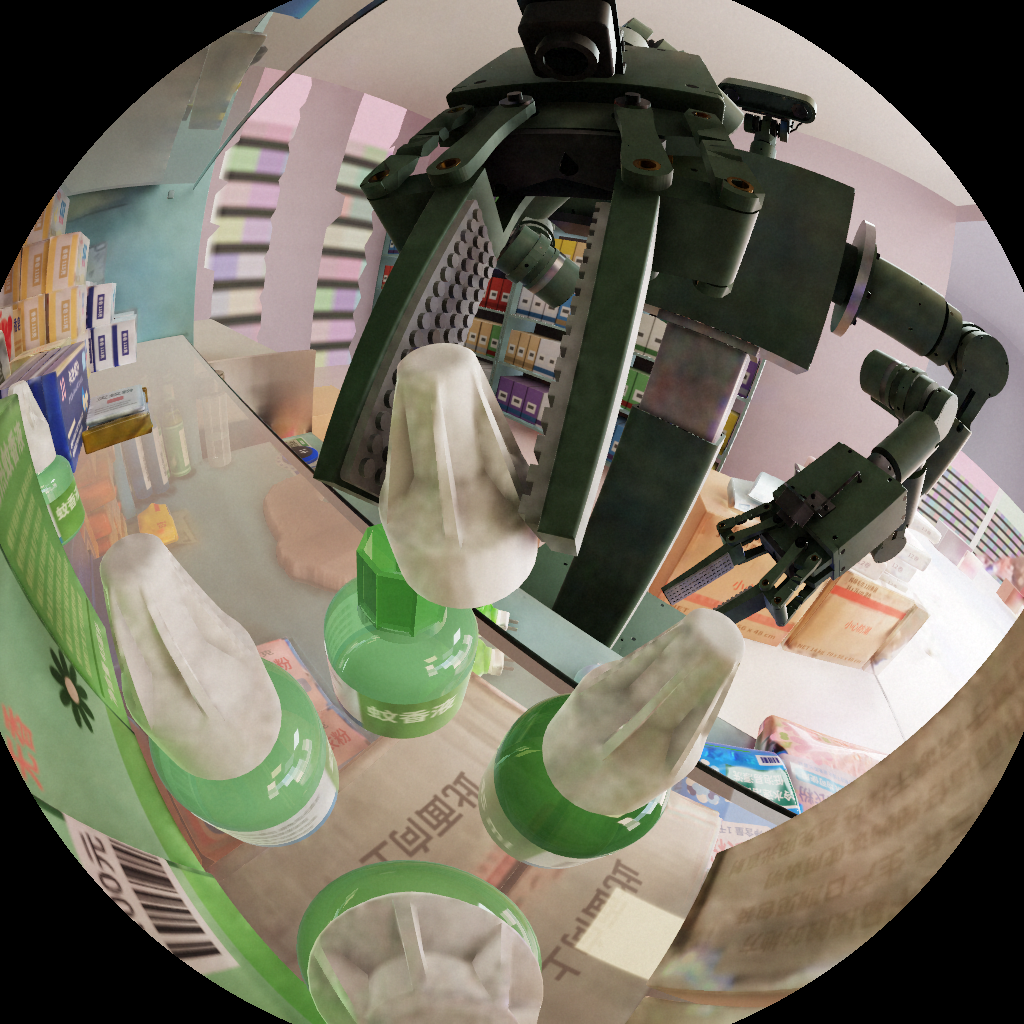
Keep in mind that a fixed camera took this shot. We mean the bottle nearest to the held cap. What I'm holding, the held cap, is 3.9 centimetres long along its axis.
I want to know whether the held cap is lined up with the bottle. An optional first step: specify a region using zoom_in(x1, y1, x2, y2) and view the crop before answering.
zoom_in(200, 320, 610, 730)
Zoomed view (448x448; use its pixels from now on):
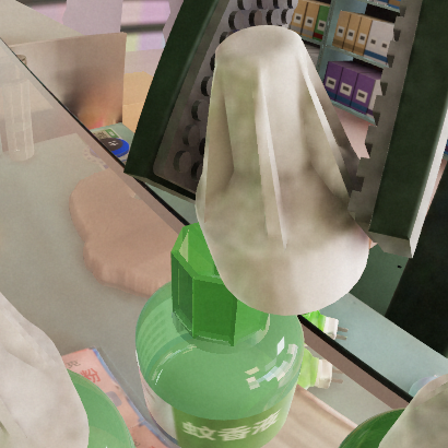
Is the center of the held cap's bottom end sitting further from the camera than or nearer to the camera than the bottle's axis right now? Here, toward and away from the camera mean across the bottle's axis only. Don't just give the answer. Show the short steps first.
Bottom at (291, 246), bottle at (226, 248)
Gap along the axis ≈ 6.6 mm
Pushed straight on, it lands at (285, 274)
Its miss has a component of 16.6 px nearer to the camera
Scale that way ≈ 3.39 px/mm
Offset = 16.6 / 3.39 = 4.9 mm
Answer: Nearer
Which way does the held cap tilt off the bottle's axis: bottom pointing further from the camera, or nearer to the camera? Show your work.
If it were straight, the held cap would be seen about 53° from end-on
It's seen about 36° from end-on
Its rear end leans 53 - 36 = 17° nearer to the camera, so its bottom points further from the camera
Answer: Further
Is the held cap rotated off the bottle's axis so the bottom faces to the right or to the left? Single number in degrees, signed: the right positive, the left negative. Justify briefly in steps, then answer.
Bottom at (291, 246)
30 mm back along its center line: (267, 105)
If it were straight, that would be at (328, 80)
The difference has a component of 57.3 px to the left
At about 7.49 px/mm, that's 57.3 / 7.49 = 7.7 mm
Its rear end leans asin(7.7 / 30) = 15° that way, so its bottom points to the right
Answer: 15
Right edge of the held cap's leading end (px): (368, 246)
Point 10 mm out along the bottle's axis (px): (230, 205)
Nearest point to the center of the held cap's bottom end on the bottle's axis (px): (228, 220)
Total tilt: 23°
